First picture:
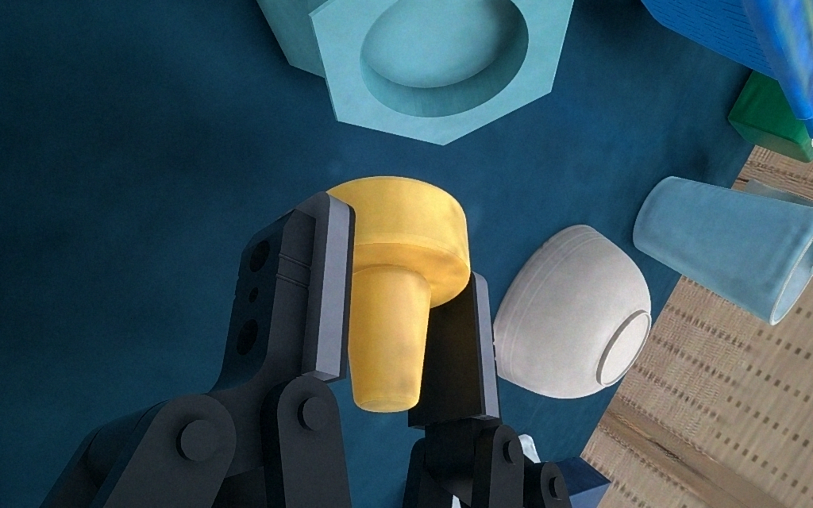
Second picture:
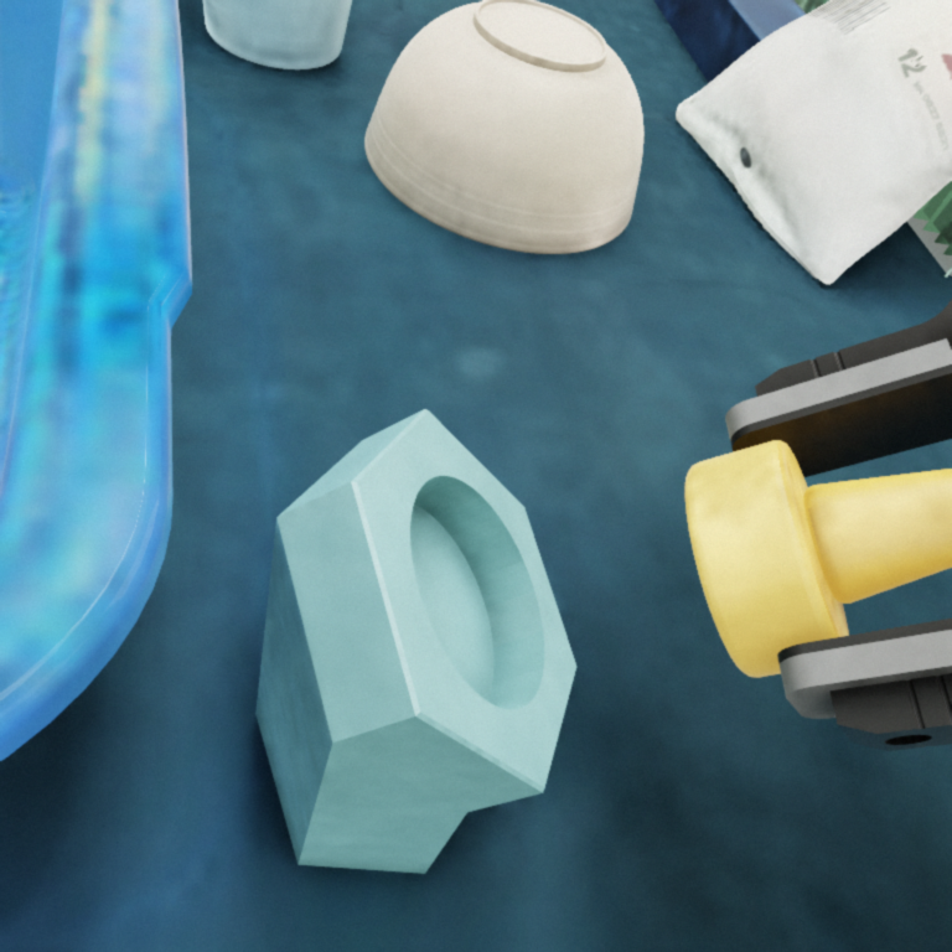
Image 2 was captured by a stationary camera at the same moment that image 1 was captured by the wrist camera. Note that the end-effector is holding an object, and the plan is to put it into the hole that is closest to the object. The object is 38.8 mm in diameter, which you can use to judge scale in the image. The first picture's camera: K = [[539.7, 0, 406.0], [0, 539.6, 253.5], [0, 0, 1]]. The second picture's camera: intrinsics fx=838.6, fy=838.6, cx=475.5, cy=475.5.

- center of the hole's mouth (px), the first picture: (444, 59)
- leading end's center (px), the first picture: (386, 221)
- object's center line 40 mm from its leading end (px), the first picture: (386, 382)
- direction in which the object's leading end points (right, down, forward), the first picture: [-0.02, -0.87, 0.49]
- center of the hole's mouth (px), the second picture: (483, 588)
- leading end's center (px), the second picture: (719, 569)
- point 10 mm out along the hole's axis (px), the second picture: (533, 568)
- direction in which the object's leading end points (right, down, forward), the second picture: [-0.87, 0.27, 0.42]
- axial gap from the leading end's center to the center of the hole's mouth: 34 mm
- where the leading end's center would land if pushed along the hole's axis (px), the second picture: (553, 627)
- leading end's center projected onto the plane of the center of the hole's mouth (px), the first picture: (373, 115)
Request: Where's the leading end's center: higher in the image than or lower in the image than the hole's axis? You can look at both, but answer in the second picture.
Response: lower
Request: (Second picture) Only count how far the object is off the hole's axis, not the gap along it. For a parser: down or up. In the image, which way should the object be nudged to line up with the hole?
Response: up
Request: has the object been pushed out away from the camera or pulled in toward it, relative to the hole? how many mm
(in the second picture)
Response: pushed out away from the camera, 23 mm
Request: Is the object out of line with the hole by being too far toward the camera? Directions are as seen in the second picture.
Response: No
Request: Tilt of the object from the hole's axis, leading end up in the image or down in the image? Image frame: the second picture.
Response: up
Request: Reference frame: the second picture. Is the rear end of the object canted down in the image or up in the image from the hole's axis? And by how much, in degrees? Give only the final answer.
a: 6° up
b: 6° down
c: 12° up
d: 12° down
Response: b
